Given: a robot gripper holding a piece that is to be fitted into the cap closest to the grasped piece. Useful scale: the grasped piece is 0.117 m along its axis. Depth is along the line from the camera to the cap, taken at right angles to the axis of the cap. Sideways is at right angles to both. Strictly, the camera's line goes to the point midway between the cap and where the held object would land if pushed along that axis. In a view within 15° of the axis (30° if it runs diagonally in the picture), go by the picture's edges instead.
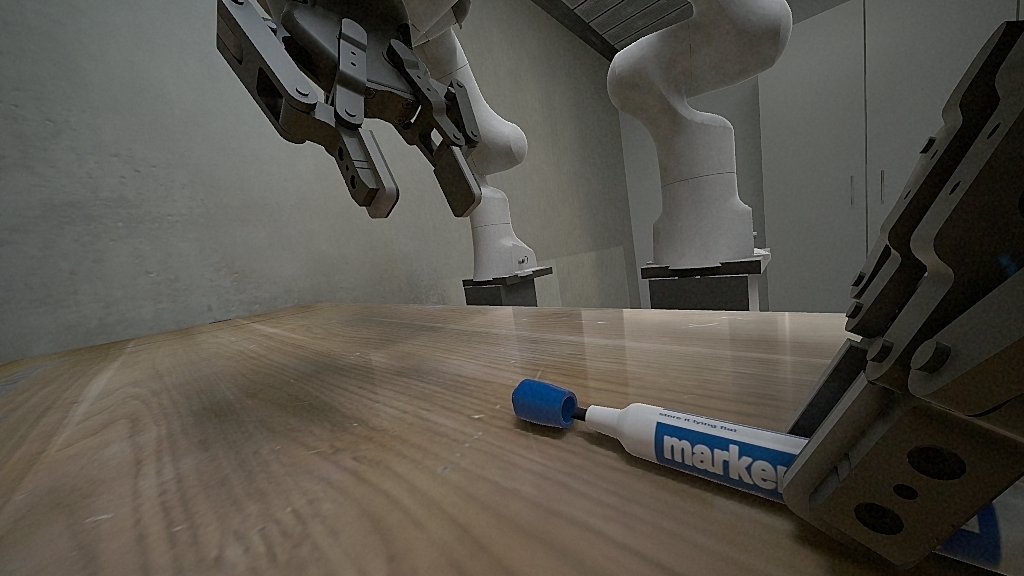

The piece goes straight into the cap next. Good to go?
Yes. It's lined up and straight, so guide it straight in.
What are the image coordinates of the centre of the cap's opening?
[568, 409]
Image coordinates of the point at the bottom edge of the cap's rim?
[566, 422]
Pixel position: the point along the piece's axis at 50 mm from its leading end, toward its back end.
[708, 450]
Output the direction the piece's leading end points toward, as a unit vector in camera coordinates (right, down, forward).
[-0.75, 0.02, 0.66]
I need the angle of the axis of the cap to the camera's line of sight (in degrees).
60°
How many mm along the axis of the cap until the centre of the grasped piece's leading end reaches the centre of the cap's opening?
1 mm
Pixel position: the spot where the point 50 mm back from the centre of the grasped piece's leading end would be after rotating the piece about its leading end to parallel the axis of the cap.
[708, 450]
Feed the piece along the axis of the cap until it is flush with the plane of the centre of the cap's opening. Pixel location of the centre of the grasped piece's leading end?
[569, 413]
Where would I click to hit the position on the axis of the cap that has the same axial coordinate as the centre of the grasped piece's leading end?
[570, 409]
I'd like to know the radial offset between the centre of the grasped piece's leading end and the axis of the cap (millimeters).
2 mm
